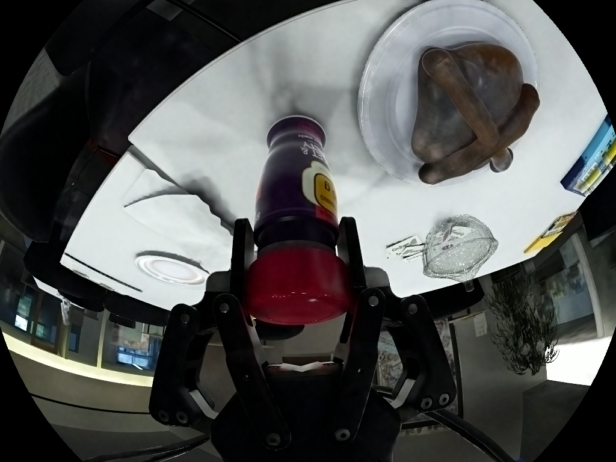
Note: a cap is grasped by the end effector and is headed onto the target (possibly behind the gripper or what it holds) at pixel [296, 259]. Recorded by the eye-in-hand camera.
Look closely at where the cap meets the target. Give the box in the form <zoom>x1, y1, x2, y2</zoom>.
<zoom>250, 210, 390, 350</zoom>
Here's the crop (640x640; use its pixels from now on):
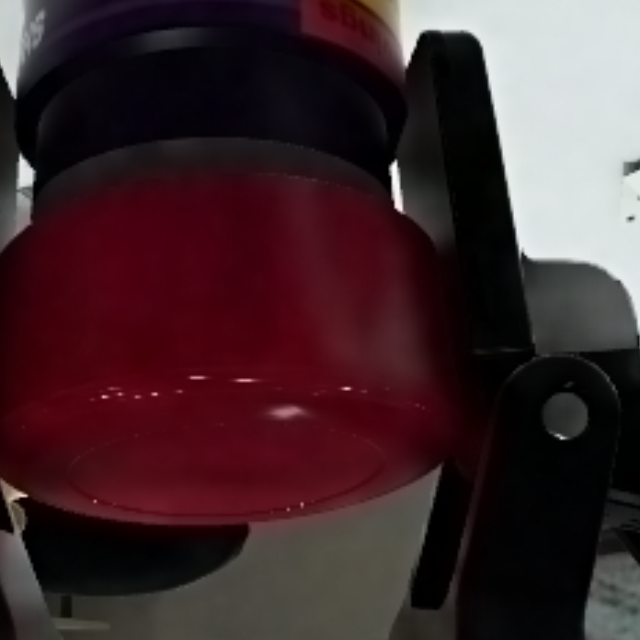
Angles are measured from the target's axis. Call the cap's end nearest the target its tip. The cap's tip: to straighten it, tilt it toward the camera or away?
Toward, by 6°.
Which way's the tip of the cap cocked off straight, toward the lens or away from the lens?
Away
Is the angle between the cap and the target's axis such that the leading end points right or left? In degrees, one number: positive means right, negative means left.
-2
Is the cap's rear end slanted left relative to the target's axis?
No
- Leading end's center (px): (216, 296)
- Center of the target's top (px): (212, 228)
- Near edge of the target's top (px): (211, 137)
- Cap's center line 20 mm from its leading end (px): (225, 464)
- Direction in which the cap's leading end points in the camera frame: [-0.07, -0.78, 0.62]
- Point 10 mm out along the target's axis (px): (214, 309)
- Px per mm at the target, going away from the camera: 3.6
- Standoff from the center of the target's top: 8.2 mm
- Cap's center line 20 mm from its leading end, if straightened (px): (219, 469)
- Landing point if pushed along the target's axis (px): (215, 230)
